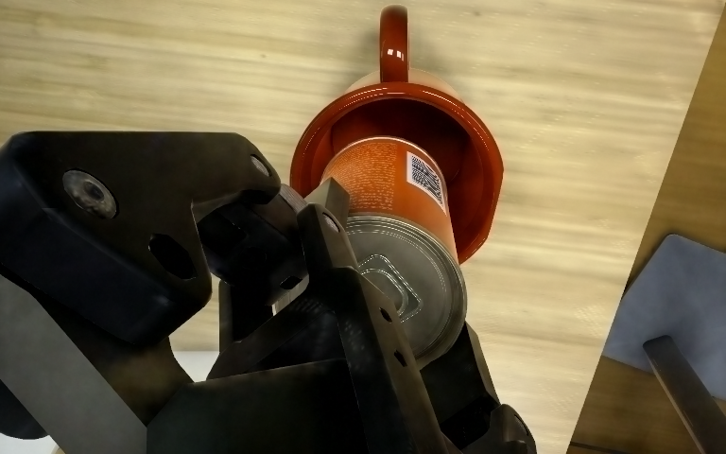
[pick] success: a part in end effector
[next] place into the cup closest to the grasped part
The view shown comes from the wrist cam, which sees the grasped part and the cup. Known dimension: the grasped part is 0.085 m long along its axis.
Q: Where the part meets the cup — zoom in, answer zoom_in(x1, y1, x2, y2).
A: zoom_in(130, 0, 530, 400)
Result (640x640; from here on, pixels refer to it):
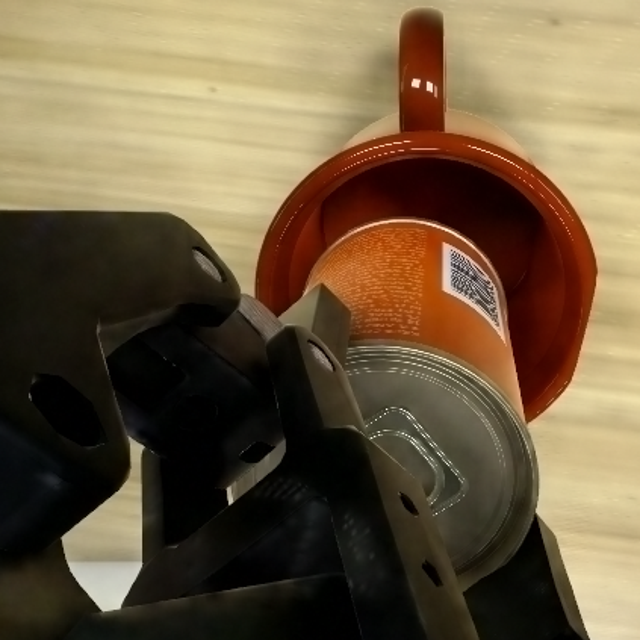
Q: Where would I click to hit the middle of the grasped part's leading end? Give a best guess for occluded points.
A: (403, 316)
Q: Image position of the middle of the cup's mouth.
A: (423, 308)
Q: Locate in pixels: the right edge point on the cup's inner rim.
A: (581, 325)
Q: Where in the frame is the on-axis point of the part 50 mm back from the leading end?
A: (393, 399)
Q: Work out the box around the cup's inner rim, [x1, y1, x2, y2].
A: [269, 152, 582, 442]
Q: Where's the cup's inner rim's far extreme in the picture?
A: (409, 442)
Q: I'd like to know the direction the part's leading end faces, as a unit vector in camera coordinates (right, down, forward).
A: [0.07, -0.39, 0.92]
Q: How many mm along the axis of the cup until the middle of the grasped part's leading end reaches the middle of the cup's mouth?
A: 6 mm
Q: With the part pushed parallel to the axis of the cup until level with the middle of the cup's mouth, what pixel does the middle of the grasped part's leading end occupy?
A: (404, 307)
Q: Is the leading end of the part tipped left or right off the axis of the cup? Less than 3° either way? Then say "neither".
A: neither
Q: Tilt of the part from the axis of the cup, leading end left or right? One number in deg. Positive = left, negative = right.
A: 0.3
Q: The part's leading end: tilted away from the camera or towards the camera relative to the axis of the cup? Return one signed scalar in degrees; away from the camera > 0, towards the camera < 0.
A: 2.8
